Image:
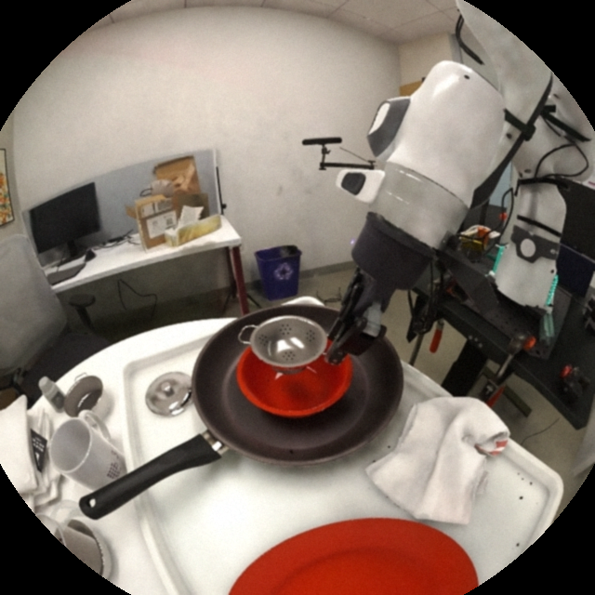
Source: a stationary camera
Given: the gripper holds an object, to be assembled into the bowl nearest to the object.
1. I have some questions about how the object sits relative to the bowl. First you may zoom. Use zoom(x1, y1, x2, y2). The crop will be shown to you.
zoom(180, 230, 410, 460)
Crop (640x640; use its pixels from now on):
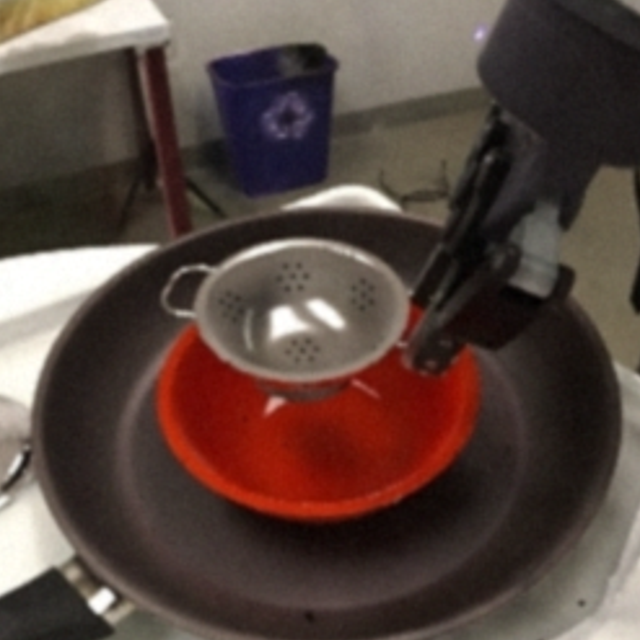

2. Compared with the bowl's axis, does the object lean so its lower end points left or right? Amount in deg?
left, 2°

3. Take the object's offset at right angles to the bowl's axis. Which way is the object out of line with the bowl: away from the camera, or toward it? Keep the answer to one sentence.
It is out of line away from the camera.

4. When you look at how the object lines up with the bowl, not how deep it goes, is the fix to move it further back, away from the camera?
No

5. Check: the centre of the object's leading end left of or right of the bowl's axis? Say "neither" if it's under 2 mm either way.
left

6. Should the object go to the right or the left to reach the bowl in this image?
The right

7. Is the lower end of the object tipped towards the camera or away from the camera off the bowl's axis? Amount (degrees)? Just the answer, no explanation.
away, 1°
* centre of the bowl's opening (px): [318, 376]
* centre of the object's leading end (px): [302, 360]
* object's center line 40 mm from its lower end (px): [301, 301]
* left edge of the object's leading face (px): [247, 362]
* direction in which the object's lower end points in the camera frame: [0.00, 0.85, 0.52]
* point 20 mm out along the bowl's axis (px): [316, 348]
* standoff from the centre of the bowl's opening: 4 mm
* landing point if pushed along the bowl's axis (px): [303, 365]
